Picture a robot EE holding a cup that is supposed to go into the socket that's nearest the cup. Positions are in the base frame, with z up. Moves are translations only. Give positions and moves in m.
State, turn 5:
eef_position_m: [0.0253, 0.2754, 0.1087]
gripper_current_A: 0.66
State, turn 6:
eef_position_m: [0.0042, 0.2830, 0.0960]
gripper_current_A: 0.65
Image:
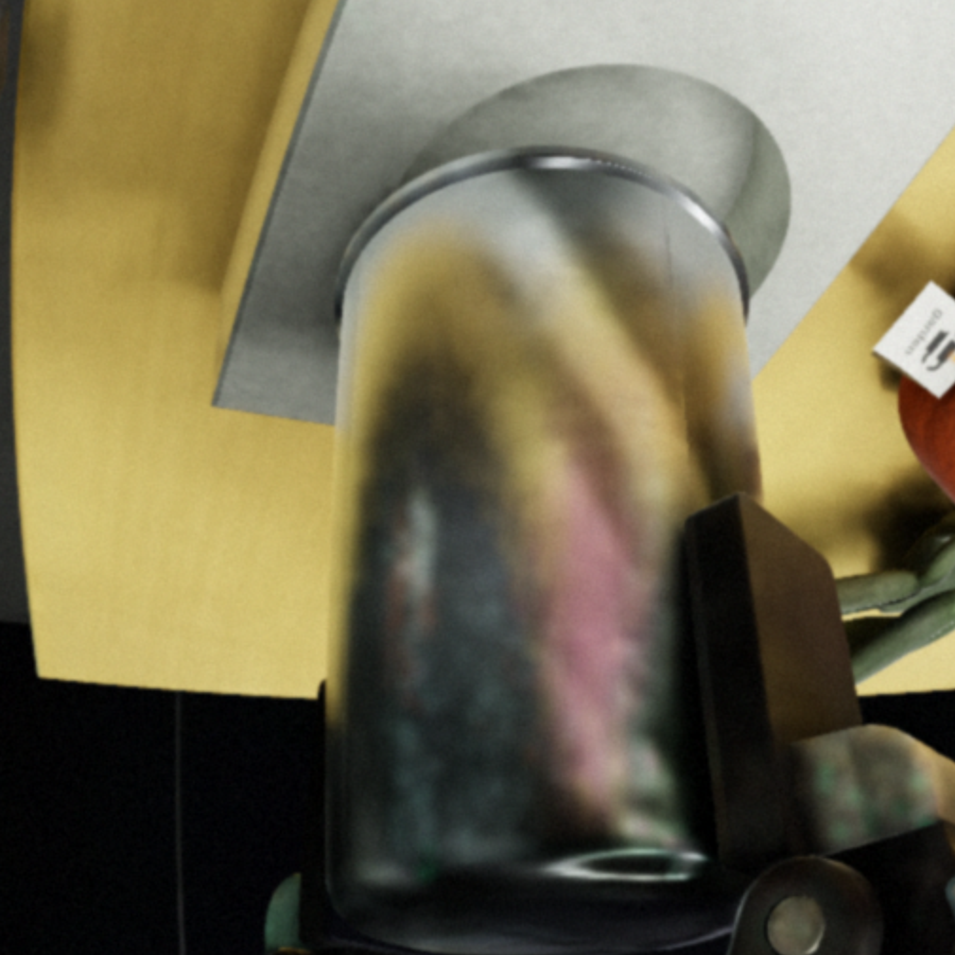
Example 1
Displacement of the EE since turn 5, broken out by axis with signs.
[-0.0211, 0.0076, -0.0127]
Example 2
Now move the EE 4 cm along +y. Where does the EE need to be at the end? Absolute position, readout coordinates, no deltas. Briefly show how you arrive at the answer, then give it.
Now at [0.0042, 0.2830, 0.0960]
Move by [0.0000, 0.0400, 0.0000]
x: 0.0042 + 0.0000 = 0.0042
y: 0.2830 + 0.0400 = 0.3230
z: 0.0960 + 0.0000 = 0.0960
So: [0.0042, 0.3230, 0.0960]
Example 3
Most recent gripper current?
0.65 A
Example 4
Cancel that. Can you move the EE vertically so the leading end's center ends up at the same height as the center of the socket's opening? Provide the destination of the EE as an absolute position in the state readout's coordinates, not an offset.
[0.0042, 0.2830, 0.0814]
